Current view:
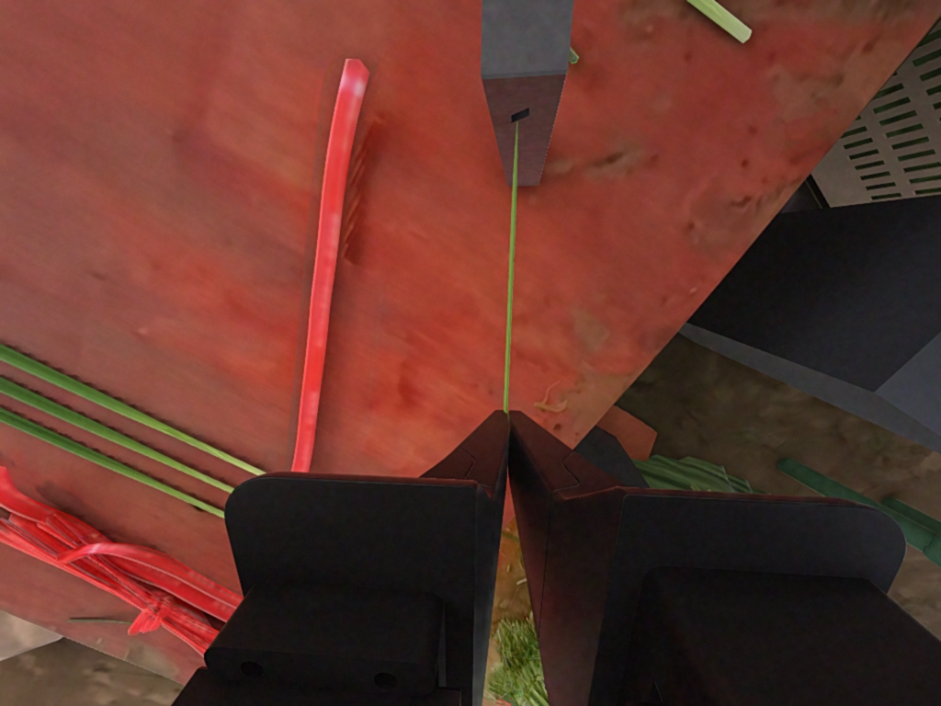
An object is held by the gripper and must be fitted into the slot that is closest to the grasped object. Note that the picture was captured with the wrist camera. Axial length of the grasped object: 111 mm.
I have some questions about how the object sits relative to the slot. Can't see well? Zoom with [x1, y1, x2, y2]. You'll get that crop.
[440, 80, 590, 230]
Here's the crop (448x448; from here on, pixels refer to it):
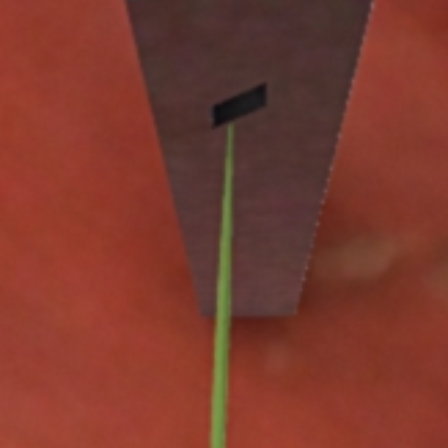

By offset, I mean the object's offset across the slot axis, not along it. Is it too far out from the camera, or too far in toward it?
Too far out from the camera, 2.3 mm.

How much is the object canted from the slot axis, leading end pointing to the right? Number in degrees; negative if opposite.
0

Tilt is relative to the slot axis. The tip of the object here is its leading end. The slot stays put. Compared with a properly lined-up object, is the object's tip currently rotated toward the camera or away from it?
The tip is rotated 4° away from the camera.
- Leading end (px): [230, 123]
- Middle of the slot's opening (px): [237, 107]
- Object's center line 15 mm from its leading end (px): [223, 311]
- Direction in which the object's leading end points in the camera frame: [0.01, -0.97, -0.23]

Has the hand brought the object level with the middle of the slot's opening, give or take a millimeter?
Yes
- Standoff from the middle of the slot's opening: 0.4 mm
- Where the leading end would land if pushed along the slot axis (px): [231, 117]
